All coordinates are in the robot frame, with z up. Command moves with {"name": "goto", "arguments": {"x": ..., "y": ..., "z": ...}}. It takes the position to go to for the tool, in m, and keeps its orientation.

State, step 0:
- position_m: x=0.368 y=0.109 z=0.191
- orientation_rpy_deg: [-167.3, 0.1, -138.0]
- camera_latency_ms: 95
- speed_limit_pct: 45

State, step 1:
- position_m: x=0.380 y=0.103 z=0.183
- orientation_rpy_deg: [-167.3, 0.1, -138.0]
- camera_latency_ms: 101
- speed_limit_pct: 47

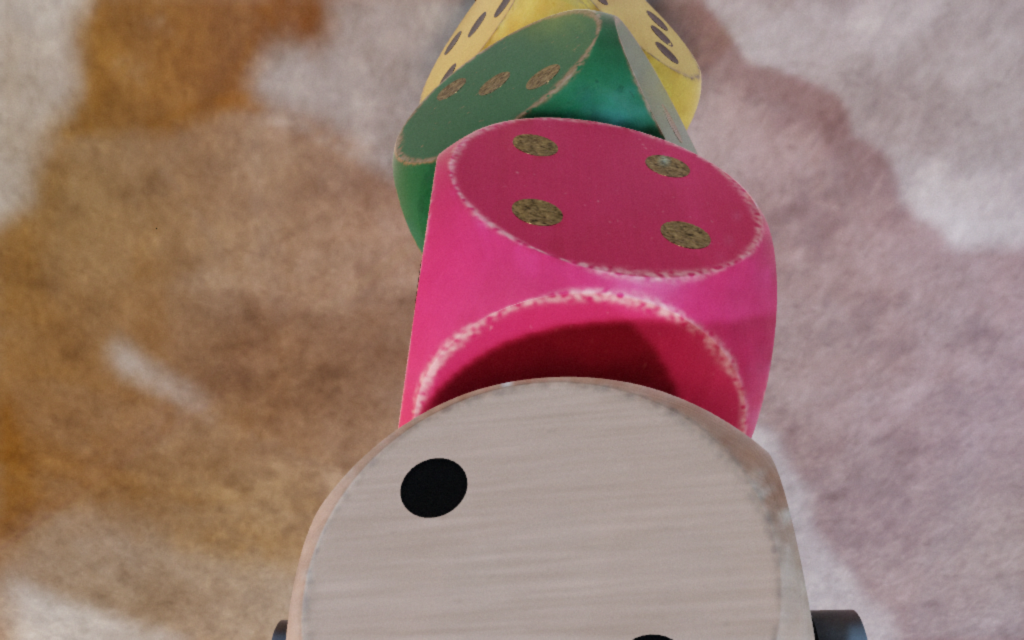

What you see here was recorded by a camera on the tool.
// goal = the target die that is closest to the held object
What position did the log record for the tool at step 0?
x=0.368 y=0.109 z=0.191
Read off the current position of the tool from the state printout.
x=0.380 y=0.103 z=0.183
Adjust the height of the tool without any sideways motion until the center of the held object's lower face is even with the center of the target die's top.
{"name": "goto", "arguments": {"x": 0.380, "y": 0.103, "z": 0.173}}
